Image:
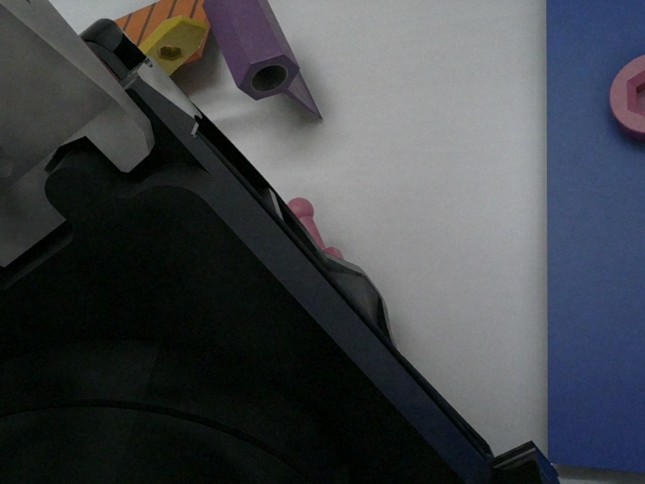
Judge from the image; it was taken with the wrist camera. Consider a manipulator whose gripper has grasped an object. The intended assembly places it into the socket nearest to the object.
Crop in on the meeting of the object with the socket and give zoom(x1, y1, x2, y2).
zoom(150, 0, 440, 290)
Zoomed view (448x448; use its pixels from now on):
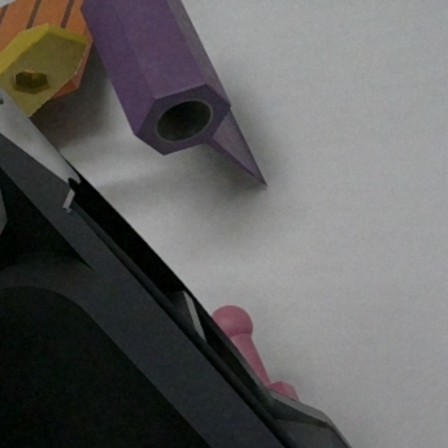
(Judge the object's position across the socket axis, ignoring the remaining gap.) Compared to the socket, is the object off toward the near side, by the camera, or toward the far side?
Toward the far side, 15.3 mm.
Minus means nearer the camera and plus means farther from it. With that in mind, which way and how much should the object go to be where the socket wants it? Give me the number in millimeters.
-15.3 mm
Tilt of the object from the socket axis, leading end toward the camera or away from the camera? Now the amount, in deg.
toward, 1.0°
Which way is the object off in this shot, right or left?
It's off to the left.
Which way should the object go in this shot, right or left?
It should go right.
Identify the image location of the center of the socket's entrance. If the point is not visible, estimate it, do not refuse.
(183, 121)
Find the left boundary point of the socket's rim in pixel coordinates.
(157, 132)
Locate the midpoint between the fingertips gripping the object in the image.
(257, 429)
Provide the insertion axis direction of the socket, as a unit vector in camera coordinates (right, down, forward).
[-0.37, -0.84, 0.40]
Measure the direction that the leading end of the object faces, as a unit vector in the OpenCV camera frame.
[-0.37, -0.84, 0.39]
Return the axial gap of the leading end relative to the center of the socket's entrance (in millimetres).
33.3 mm
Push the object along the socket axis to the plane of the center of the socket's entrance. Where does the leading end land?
(165, 179)
